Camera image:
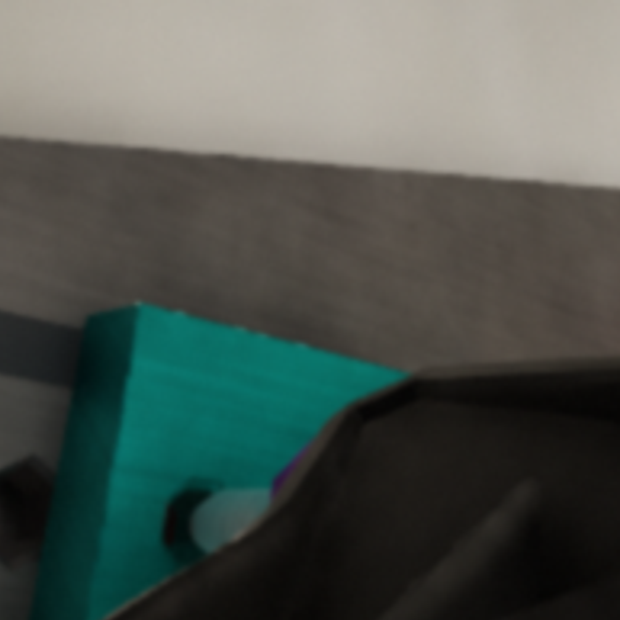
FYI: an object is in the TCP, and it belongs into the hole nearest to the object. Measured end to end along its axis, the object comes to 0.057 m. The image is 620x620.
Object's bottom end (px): [206, 524]
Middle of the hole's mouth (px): [200, 525]
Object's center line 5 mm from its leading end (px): [230, 524]
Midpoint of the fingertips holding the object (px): [513, 461]
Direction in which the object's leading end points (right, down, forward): [-0.70, 0.24, 0.67]

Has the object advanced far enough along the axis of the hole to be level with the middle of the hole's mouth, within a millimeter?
No
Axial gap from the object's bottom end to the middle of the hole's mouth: 3.9 mm
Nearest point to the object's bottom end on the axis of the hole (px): [218, 525]
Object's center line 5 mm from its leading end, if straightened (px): [230, 524]

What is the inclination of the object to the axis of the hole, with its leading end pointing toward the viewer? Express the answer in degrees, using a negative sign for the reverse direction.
0

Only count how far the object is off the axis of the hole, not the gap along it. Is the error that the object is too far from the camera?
No

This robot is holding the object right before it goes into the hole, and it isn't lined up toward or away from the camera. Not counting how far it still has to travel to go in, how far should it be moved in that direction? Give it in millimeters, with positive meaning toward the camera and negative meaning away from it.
-1.8 mm
